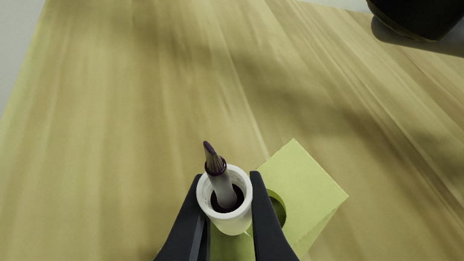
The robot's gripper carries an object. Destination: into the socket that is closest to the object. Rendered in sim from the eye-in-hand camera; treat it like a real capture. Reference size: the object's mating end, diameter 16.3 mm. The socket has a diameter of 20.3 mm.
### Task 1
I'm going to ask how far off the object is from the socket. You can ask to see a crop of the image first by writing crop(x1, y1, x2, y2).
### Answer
crop(160, 101, 320, 261)
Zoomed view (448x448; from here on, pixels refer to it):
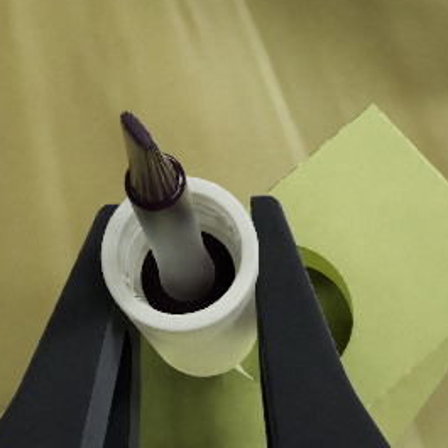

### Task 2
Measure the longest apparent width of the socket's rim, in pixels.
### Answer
144

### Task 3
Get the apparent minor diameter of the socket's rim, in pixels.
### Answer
140

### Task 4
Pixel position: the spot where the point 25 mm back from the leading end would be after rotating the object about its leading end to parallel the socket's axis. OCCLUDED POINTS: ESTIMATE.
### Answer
(176, 298)

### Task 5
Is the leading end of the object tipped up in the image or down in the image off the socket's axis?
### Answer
down

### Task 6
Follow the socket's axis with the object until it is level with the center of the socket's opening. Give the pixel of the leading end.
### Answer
(206, 322)

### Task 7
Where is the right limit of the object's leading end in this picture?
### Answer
(259, 320)

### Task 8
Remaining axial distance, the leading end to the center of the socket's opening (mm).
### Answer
Can't tell exactly from nearly end-on: roughly 0 to 15 mm. A side view would settle it.

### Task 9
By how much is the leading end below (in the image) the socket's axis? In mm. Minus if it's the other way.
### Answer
1.0

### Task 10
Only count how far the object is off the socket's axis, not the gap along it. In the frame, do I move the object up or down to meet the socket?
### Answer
up

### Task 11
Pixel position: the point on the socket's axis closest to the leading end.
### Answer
(281, 311)

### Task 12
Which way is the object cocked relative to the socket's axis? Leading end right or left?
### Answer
left

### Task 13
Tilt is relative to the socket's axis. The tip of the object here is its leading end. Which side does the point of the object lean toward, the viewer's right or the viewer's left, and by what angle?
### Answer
The viewer's left, 4°

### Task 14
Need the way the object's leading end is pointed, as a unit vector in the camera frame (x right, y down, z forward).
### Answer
[0.07, 0.39, 0.92]

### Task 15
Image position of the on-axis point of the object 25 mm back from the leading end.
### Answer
(190, 282)

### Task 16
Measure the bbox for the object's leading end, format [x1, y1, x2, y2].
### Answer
[149, 265, 259, 376]

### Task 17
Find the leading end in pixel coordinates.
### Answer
(204, 320)

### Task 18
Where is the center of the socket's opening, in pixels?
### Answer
(282, 313)

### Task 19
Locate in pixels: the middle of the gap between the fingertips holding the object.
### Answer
(192, 223)

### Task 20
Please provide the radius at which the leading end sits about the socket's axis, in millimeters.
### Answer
11.1
